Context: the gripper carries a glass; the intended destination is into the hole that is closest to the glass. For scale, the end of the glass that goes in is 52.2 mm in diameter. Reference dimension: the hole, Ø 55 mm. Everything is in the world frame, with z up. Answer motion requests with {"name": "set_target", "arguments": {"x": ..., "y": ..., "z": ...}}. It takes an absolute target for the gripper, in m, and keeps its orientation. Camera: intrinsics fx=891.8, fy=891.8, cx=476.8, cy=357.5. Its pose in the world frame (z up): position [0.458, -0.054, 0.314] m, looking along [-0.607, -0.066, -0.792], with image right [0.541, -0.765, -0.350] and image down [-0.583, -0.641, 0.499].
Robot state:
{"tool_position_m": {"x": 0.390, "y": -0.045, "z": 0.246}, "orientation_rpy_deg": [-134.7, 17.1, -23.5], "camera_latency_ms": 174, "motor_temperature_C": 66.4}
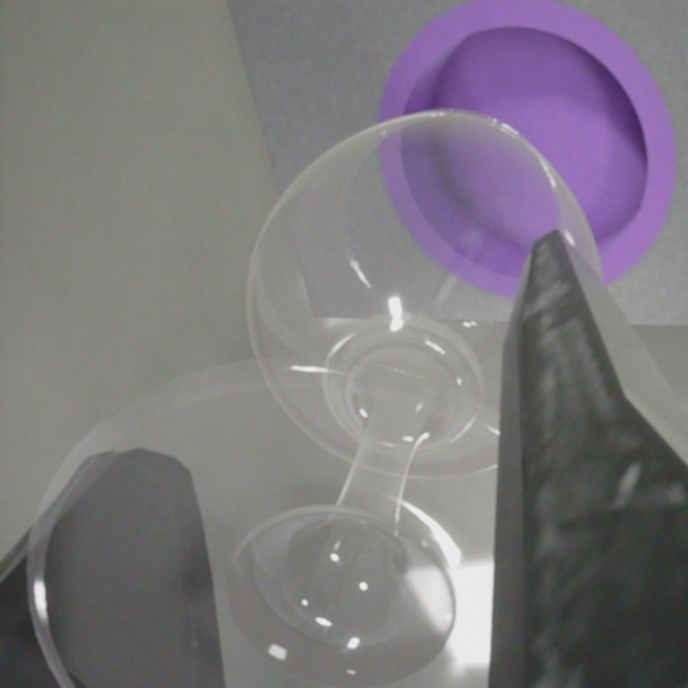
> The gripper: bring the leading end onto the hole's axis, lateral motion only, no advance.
{"name": "set_target", "arguments": {"x": 0.405, "y": -0.047, "z": 0.246}}
